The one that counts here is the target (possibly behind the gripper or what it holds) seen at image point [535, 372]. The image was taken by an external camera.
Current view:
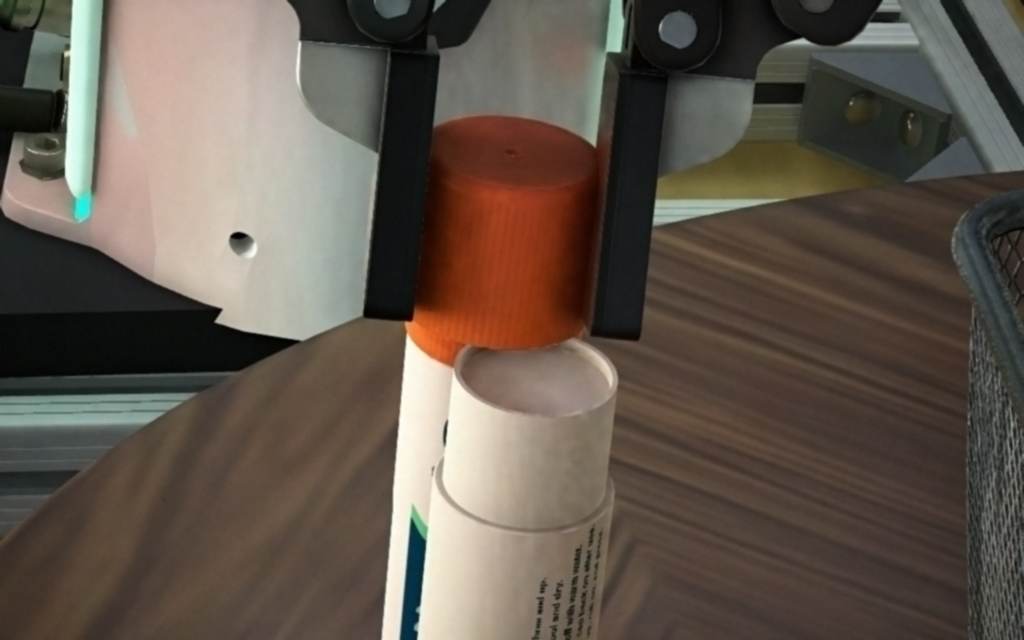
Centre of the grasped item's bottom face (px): [492, 305]
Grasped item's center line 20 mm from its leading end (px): [509, 180]
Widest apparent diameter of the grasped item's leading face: 192 px
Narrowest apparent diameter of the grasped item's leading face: 85 px
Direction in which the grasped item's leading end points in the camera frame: [-0.12, 0.89, 0.45]
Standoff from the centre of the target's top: 10.2 mm
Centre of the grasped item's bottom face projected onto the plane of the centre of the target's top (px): [486, 365]
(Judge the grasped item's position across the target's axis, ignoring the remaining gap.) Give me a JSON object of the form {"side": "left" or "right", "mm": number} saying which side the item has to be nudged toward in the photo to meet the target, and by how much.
{"side": "right", "mm": 7.2}
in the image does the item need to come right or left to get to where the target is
right
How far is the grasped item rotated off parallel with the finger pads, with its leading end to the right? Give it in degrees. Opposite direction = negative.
-1
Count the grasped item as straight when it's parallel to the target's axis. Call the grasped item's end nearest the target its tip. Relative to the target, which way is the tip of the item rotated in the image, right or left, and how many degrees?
Left, 2 degrees
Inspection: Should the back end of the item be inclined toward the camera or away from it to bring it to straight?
The back end should be inclined 4° toward the camera.
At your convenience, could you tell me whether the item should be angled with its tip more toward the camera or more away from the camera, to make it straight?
Away
